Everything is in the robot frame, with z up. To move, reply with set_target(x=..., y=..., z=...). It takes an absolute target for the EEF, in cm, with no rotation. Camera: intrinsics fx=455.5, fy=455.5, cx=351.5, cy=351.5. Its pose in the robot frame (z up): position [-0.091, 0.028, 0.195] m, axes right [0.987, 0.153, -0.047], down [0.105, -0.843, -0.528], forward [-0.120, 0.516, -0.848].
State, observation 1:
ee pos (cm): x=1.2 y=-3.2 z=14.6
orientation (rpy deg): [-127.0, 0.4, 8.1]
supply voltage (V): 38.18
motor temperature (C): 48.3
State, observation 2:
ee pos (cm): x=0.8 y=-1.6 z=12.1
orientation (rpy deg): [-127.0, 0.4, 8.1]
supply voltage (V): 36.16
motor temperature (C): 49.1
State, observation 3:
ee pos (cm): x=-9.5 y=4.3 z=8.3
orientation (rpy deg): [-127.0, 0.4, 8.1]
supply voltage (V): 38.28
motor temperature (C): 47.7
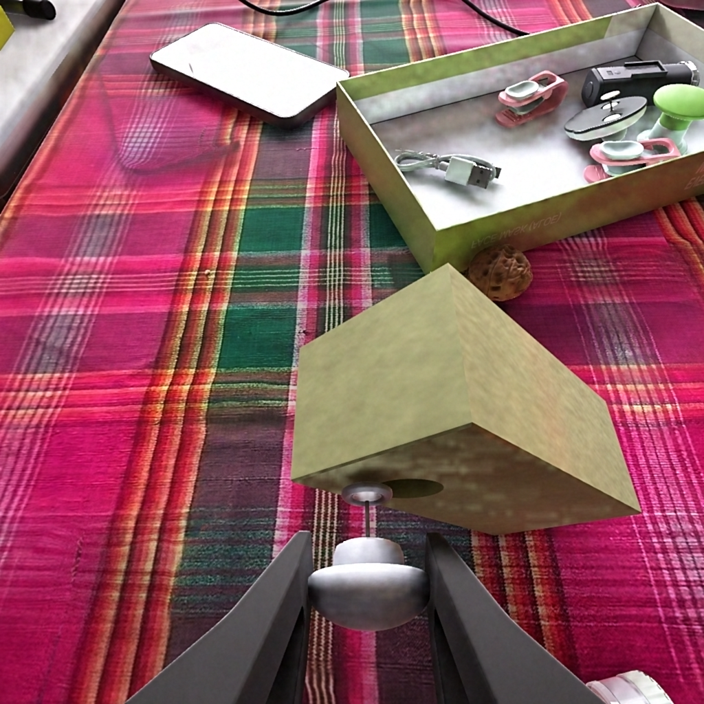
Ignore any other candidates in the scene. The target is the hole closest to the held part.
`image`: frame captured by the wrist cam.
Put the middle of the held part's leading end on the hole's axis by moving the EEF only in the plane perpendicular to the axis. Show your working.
Now at x=-9.5 y=4.3 z=8.3
Move by x=1.1 y=0.2 z=-1.2
x: -9.5 + 1.1 = -8.4
y: 4.3 + 0.2 = 4.5
z: 8.3 - 1.2 = 7.1
Answer: set_target(x=-8.4, y=4.5, z=7.1)

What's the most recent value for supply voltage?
38.28 V
